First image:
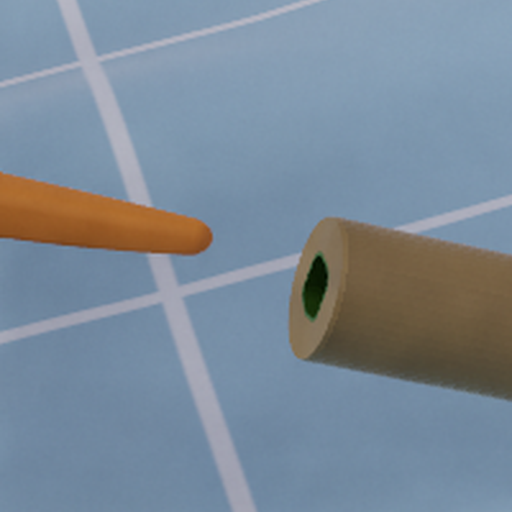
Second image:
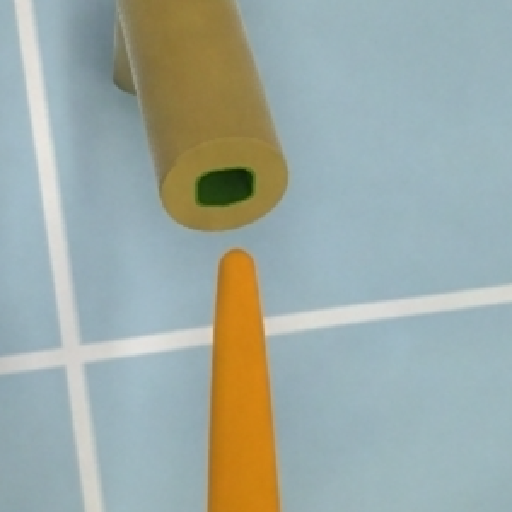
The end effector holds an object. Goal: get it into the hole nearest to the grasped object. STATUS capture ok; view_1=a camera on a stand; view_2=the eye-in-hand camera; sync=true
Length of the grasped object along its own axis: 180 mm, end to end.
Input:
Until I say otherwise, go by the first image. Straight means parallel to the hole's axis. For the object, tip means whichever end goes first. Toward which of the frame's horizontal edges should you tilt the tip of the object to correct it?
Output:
Toward the bottom edge
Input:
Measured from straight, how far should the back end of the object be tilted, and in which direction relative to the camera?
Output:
12°, toward the camera
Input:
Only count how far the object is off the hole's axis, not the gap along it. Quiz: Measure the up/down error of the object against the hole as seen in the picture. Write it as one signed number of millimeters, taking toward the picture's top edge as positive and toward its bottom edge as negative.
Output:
+2.7 mm
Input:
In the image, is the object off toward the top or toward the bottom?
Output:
Top
